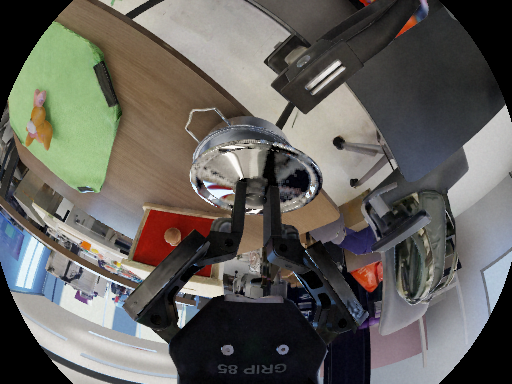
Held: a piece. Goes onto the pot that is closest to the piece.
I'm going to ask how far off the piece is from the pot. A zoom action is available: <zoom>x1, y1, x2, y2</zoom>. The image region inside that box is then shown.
<zoom>180, 40, 430, 290</zoom>
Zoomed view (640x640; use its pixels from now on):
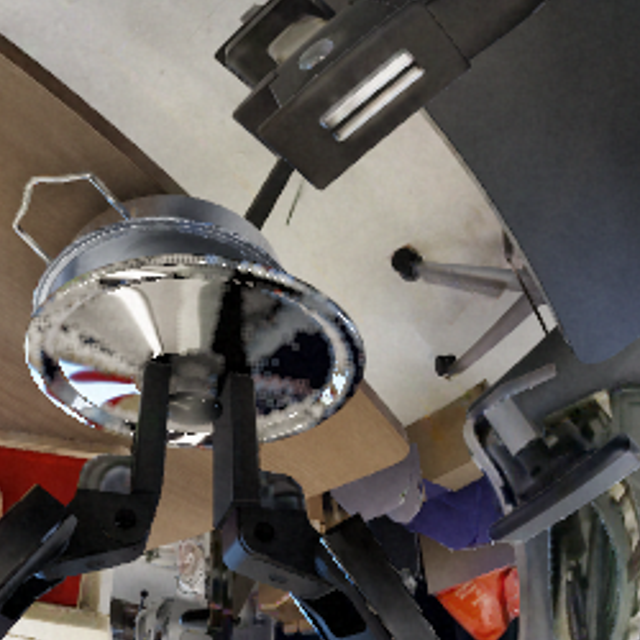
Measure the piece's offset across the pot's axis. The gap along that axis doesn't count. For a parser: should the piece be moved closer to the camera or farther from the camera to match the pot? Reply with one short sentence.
It should be moved farther from the camera.
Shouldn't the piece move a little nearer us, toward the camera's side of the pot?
No
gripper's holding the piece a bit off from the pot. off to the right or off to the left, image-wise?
to the right
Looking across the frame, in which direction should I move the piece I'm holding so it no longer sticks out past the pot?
To the left.
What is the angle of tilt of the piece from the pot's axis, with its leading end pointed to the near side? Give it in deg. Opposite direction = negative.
10.4
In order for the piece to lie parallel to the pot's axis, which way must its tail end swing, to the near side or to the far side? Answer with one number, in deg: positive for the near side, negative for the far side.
10.4
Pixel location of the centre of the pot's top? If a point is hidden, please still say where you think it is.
[166, 341]
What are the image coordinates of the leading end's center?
[193, 372]
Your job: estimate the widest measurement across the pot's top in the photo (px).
277 px
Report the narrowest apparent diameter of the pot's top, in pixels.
203 px
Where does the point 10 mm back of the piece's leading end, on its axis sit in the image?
[192, 402]
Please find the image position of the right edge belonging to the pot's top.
[303, 354]
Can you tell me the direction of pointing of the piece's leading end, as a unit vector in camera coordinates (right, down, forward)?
[0.05, -0.87, 0.50]
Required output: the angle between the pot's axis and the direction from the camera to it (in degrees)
44.2 degrees
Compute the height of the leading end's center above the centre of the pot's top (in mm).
26.8 mm
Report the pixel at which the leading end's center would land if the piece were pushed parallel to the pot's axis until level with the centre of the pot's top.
[196, 313]
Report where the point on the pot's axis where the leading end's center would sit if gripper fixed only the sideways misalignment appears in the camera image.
[160, 400]
